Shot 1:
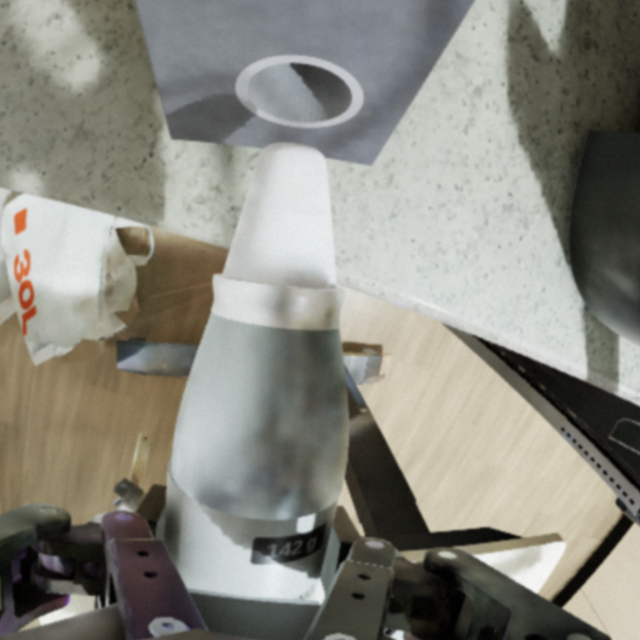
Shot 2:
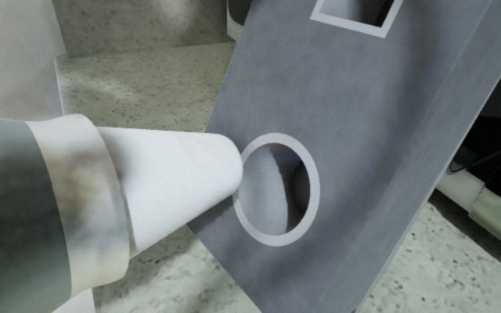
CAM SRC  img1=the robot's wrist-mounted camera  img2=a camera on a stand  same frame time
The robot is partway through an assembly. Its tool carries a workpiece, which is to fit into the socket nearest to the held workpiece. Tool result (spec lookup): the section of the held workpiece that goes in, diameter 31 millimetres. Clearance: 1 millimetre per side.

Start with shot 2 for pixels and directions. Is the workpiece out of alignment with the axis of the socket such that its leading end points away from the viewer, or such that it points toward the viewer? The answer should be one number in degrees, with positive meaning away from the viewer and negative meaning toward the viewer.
-7
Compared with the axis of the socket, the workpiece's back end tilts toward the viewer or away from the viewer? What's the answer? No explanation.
Away
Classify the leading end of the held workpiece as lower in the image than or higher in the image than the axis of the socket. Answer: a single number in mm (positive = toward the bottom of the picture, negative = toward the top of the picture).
-8.1
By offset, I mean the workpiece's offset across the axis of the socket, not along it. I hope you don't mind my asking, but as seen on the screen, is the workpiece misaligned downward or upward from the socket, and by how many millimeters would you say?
Upward, 8.1 mm
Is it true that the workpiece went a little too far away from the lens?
No
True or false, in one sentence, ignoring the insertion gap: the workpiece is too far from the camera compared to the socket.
False, it is not too far from the camera.
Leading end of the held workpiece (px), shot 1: (293, 147)
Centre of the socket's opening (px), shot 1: (299, 95)
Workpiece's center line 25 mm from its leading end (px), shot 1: (284, 236)
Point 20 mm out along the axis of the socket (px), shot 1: (294, 148)
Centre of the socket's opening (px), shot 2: (270, 188)
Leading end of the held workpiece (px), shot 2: (228, 163)
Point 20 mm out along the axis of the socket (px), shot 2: (230, 189)
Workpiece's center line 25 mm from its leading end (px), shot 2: (148, 183)
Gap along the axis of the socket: 24.5 mm
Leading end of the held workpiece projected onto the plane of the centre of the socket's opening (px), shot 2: (279, 166)
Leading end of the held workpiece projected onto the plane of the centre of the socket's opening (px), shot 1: (300, 78)
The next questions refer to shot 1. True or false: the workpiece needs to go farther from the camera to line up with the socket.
True
